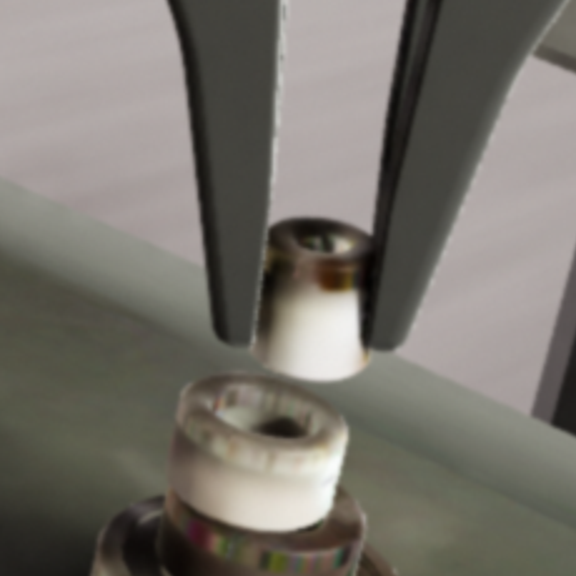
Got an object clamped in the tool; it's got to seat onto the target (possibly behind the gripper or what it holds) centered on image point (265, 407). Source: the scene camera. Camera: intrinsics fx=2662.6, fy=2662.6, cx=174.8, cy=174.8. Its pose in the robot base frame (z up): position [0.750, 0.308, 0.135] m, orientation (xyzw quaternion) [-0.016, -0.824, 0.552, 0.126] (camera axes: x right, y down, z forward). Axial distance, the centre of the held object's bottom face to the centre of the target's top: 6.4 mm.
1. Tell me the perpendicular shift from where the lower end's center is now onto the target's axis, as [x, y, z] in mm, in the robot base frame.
[2.1, -2.0, 0.0]
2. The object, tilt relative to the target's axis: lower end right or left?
right
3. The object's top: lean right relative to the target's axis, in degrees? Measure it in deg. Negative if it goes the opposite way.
-5
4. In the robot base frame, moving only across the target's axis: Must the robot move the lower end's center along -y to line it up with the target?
yes
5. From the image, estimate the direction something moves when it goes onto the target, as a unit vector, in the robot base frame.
[0.00, 0.00, -1.00]
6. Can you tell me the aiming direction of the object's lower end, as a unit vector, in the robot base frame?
[-0.09, 0.00, -1.00]
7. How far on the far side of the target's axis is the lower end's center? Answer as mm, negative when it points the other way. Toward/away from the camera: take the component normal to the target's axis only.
-1.3
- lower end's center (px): x=307, y=357
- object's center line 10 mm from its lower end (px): x=320, y=257
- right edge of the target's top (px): x=350, y=427
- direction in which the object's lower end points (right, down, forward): [-0.10, 0.92, 0.37]
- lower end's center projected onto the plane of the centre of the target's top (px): x=292, y=419
